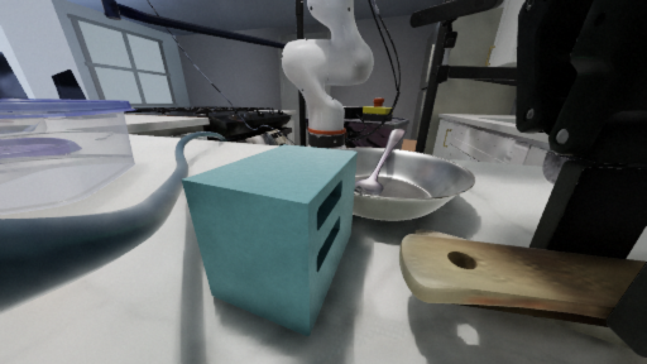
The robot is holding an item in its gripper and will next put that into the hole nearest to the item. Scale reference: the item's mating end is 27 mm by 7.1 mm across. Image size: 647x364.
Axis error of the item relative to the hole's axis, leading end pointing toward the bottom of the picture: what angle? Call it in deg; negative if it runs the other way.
6.3
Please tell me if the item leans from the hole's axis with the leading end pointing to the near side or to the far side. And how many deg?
4.9° to the near side
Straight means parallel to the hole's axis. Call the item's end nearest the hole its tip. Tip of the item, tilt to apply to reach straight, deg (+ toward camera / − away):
-4.9°
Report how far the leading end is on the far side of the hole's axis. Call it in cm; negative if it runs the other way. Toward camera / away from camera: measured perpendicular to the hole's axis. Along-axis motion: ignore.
0.25
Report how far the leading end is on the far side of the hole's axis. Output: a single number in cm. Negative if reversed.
0.25
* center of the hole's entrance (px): [330, 240]
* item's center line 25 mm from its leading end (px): [479, 271]
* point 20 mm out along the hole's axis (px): [383, 253]
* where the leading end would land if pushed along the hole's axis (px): [331, 243]
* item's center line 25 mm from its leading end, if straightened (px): [483, 281]
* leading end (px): [400, 260]
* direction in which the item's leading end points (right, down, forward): [-0.98, -0.06, 0.21]
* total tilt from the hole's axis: 8.0°
